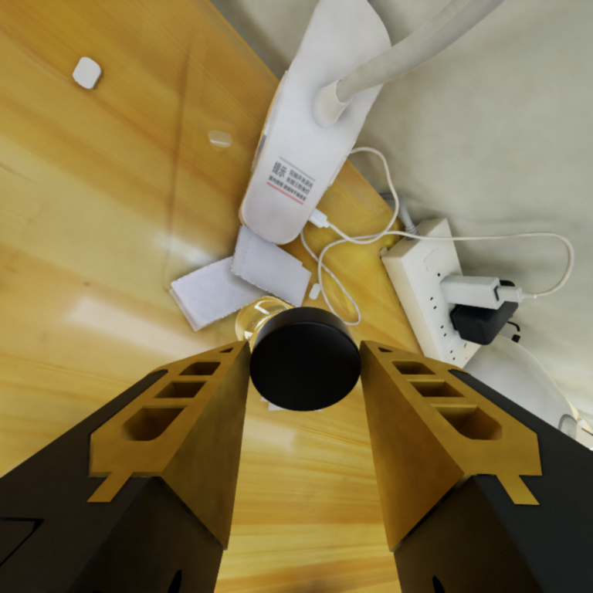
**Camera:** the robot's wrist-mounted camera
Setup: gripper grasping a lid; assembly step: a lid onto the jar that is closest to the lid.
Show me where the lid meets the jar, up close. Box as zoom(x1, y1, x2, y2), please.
zoom(190, 290, 370, 470)
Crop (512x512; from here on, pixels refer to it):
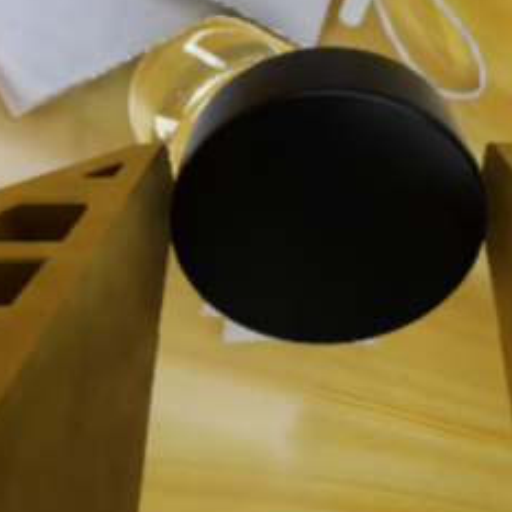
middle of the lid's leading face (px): (324, 173)
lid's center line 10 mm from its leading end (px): (328, 215)
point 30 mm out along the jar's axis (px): (333, 230)
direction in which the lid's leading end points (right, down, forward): [-0.02, -0.40, 0.92]
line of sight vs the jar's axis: 31 deg
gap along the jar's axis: 27.7 mm
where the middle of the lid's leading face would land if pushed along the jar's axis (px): (269, 122)
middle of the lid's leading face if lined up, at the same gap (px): (327, 223)
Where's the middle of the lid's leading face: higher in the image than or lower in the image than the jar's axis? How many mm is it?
higher, 9.5 mm
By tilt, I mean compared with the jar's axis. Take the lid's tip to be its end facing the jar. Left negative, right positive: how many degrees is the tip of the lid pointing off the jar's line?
21°
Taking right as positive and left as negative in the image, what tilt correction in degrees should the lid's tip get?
-21°
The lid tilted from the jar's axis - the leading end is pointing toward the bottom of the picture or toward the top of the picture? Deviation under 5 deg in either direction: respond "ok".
up
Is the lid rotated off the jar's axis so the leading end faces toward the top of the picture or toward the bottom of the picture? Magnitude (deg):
up, 14 deg
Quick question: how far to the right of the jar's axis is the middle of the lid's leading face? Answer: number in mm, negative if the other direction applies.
-0.6
